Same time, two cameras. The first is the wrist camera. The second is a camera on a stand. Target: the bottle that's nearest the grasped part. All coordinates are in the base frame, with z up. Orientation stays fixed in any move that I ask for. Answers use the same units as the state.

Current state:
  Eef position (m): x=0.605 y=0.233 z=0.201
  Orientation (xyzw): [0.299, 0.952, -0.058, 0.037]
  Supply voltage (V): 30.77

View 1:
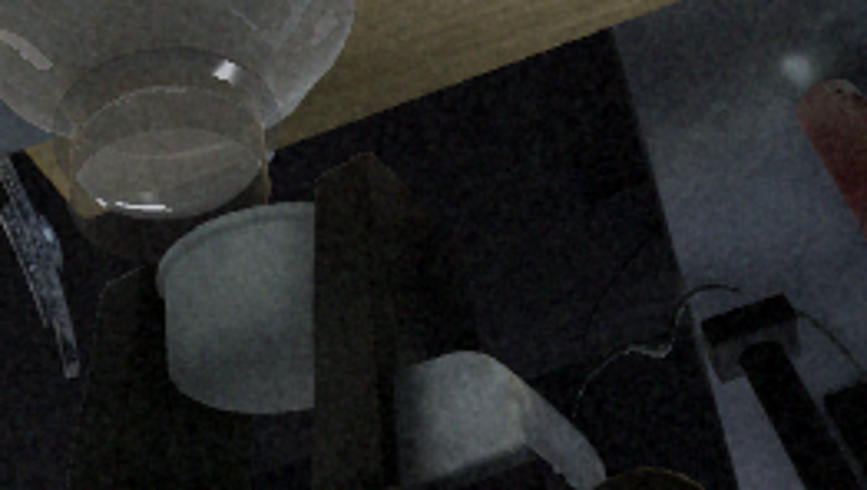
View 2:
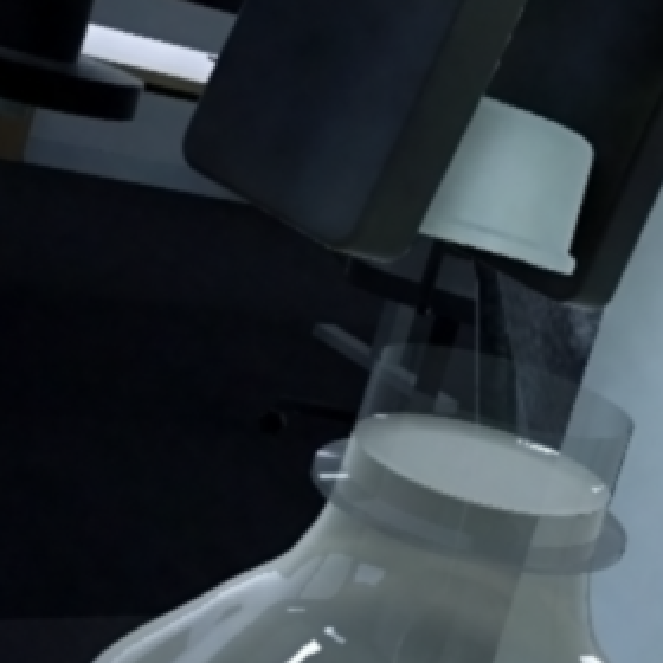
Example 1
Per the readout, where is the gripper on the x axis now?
0.605 m
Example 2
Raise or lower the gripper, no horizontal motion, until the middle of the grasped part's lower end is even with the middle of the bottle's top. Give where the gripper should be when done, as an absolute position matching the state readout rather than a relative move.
x=0.605 y=0.233 z=0.181
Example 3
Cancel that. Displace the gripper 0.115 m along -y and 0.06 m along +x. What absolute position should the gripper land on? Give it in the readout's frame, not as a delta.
x=0.665 y=0.118 z=0.201
